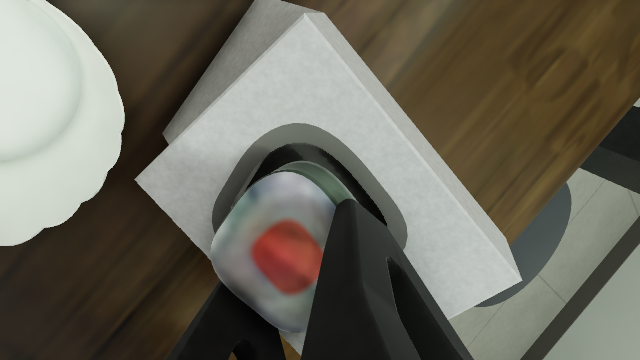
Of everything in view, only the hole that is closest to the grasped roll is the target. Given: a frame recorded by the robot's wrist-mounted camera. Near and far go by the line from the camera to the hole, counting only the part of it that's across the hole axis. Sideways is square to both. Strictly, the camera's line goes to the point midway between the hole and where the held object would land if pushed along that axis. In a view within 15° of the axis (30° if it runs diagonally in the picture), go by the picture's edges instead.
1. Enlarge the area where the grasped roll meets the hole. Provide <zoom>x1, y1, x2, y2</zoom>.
<zoom>120, 10, 470, 360</zoom>
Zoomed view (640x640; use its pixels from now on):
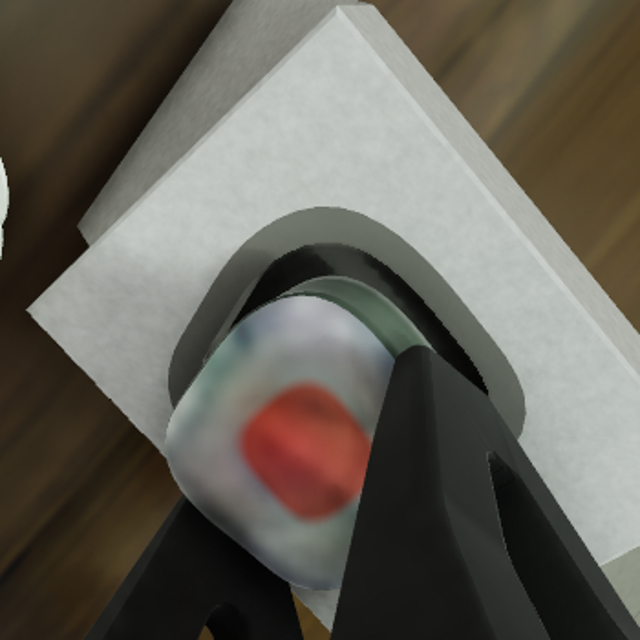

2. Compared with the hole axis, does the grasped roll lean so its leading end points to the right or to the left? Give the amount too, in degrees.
right, 7°

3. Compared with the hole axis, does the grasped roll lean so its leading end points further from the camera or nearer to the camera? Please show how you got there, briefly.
Leading end at (341, 414)
10 mm back along its center line: (316, 442)
If it were straight, that would be at (322, 453)
The difference has a component of 6.3 px nearer to the camera
At about 6.96 px/mm, that's 6.3 / 6.96 = 0.9 mm
Its rear end leans asin(0.9 / 10) = 5° that way, so its leading end points further from the camera
Final answer: further

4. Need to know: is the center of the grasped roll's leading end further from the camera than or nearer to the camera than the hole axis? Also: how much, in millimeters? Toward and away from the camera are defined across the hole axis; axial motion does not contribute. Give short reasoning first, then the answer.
Leading end at (341, 414), hole at (338, 388)
Gap along the axis ≈ 5.7 mm
Pushed straight in, it lands at (350, 396)
Its miss has a component of 1.2 px further from the camera
Scale that way ≈ 6.28 px/mm
Offset = 1.2 / 6.28 = 0.2 mm
Final answer: further, 0.2 mm
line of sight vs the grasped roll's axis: 26°
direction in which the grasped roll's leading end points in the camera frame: [0.27, -0.21, 0.94]
